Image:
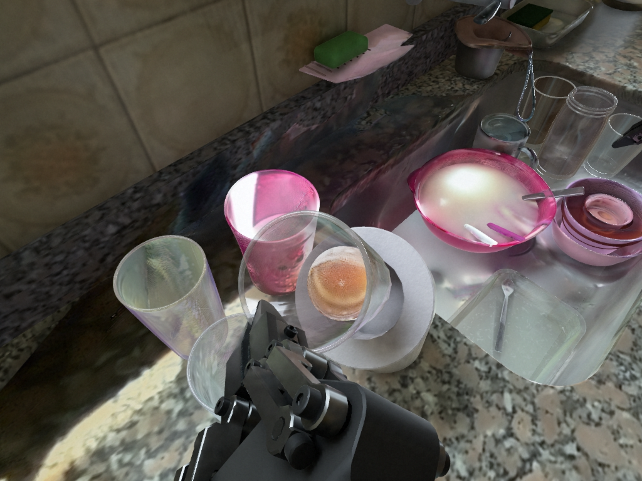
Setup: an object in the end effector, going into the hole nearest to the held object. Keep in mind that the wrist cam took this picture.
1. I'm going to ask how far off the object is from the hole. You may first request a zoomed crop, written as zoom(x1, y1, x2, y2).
zoom(240, 210, 450, 420)
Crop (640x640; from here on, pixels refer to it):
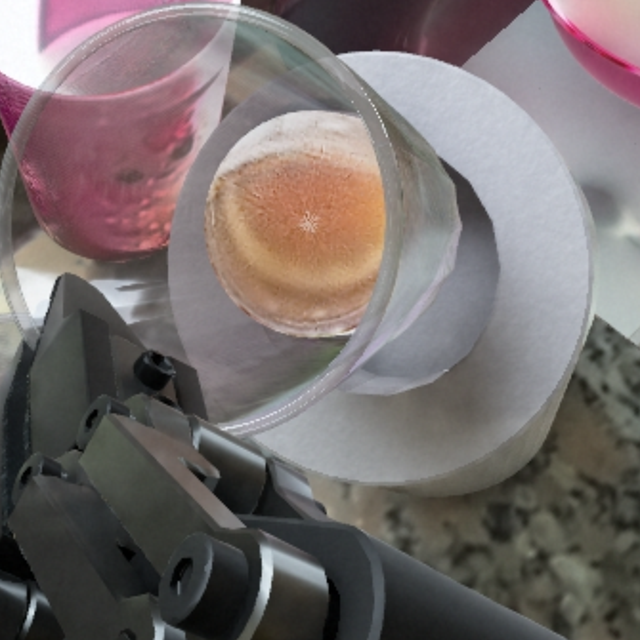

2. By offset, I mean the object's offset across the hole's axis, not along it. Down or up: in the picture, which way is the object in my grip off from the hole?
up

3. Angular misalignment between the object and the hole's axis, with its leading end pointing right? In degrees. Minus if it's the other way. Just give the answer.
2.4

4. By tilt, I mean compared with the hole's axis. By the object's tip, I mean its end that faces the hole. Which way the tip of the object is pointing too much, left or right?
It points too much to the right.

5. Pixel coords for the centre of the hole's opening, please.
[368, 263]

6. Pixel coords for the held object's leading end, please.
[348, 224]

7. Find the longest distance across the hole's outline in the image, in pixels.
261 px

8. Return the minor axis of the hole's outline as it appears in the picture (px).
251 px

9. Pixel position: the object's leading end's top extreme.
[347, 111]

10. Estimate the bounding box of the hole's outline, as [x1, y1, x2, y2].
[246, 136, 498, 394]

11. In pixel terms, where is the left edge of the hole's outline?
[244, 263]

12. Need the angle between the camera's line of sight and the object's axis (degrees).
15.2°

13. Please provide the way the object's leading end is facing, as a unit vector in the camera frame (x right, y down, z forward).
[0.34, 0.11, 0.93]

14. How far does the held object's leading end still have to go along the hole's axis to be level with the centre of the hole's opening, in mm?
Can't tell exactly when looking along the axis: about 2 to 31 mm. A look from the side would help.

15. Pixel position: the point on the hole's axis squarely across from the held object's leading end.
[356, 264]

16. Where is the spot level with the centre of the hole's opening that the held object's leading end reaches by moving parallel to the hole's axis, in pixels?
[361, 225]

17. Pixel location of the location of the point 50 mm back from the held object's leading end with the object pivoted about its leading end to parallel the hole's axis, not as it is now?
[287, 218]
